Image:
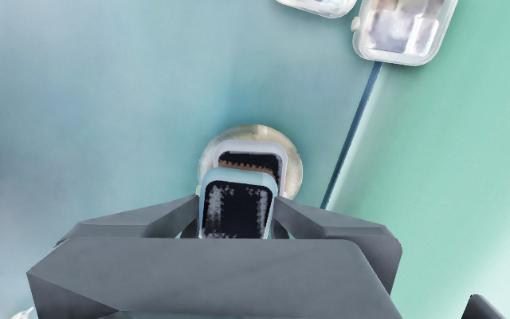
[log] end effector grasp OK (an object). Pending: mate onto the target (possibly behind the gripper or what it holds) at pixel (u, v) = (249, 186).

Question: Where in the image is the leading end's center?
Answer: (236, 204)

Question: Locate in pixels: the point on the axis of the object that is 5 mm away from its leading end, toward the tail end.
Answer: (236, 210)

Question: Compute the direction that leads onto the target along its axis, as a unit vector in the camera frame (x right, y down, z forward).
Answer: [-0.01, -0.43, 0.90]

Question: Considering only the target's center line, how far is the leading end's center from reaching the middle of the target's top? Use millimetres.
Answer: 2 mm

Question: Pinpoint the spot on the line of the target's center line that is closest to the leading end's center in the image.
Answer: (249, 188)

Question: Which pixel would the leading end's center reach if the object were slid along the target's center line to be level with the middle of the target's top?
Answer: (236, 202)

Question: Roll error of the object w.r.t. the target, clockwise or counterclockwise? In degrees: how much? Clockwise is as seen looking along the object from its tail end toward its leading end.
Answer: clockwise, 6 deg

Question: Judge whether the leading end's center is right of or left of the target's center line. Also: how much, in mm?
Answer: left, 6 mm

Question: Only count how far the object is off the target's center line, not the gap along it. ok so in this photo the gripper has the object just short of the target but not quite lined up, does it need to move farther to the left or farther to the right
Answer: farther to the right

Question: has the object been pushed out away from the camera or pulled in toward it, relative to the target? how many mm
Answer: pushed out away from the camera, 10 mm

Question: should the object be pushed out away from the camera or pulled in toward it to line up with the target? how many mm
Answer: pulled in toward the camera, 10 mm

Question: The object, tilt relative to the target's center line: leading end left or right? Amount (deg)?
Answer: left, 1 deg

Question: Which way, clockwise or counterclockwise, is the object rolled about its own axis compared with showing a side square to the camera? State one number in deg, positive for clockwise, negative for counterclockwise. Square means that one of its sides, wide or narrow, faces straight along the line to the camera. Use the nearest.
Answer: 5

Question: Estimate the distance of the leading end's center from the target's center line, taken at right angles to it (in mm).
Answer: 12 mm

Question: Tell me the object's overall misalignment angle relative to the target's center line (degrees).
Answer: 2 deg
